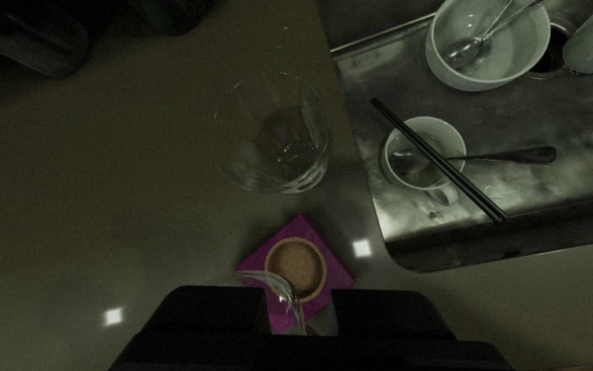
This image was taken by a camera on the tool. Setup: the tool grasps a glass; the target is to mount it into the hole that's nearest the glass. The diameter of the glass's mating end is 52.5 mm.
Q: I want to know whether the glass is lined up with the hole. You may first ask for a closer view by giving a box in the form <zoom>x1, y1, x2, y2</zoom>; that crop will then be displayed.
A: <zoom>180, 201, 350, 371</zoom>
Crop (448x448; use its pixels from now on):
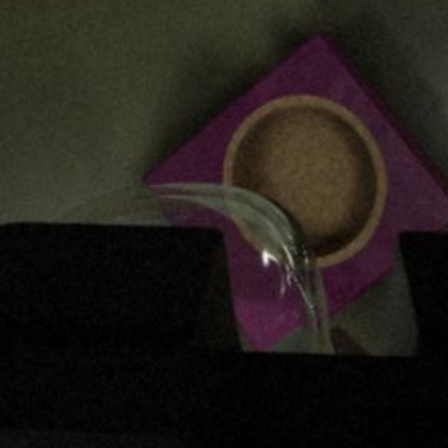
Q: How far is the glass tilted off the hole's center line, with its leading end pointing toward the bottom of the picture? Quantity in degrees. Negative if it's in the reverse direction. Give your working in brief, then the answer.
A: Leading end at (243, 263)
10 mm back along its center line: (235, 274)
If it were straight, that would be at (233, 275)
The difference has a component of 1.0 px toward the top of the picture
At about 3.43 px/mm, that's 1.0 / 3.43 = 0.3 mm
Its rear end leans asin(0.3 / 10) = 2° that way, so its leading end points toward the bottom of the picture
=> 2
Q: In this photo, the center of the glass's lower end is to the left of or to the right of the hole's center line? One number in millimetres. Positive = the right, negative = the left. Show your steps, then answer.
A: Leading end at (243, 263), hole at (302, 180)
Gap along the axis ≈ 32.9 mm
Pushed straight in, it lands at (271, 233)
Its miss has a component of 30.9 px to the left
Scale that way ≈ 2.59 px/mm
Offset = 30.9 / 2.59 = 11.9 mm
=> -11.9
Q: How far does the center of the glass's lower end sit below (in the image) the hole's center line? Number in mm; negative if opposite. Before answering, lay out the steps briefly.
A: Leading end at (243, 263), hole at (302, 180)
Gap along the axis ≈ 32.9 mm
Pushed straight in, it lands at (271, 233)
Its miss has a component of 54.4 px toward the bottom of the picture
Scale that way ≈ 2.78 px/mm
Offset = 54.4 / 2.78 = 19.6 mm
=> 19.6
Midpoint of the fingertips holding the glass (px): (317, 343)
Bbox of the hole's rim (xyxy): [231, 105, 376, 258]
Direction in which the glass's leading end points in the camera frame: [0.16, 0.15, 0.98]
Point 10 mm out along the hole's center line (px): (296, 186)
